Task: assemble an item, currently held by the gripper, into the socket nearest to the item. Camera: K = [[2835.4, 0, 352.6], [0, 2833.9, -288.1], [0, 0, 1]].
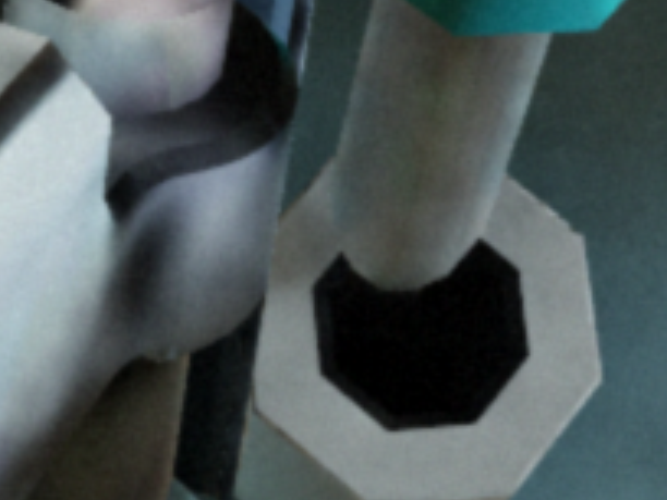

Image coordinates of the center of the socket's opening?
(420, 321)
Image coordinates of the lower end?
(392, 253)
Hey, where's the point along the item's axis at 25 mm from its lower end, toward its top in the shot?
(452, 48)
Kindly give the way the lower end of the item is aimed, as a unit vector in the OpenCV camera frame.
[-0.12, 0.60, 0.79]
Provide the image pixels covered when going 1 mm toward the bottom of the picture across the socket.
16.0
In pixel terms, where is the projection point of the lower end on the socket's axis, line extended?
(426, 307)
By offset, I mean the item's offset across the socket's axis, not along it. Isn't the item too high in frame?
Yes
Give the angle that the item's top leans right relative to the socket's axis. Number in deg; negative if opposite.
3
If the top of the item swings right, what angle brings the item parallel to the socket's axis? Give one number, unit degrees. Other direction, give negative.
-3
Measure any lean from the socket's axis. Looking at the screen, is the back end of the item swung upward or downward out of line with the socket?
upward
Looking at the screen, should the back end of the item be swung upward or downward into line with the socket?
downward
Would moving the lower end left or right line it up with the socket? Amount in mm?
right, 2.0 mm
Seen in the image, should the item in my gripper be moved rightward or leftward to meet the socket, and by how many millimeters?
Rightward, 2.0 mm
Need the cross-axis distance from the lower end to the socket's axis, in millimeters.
3.9 mm
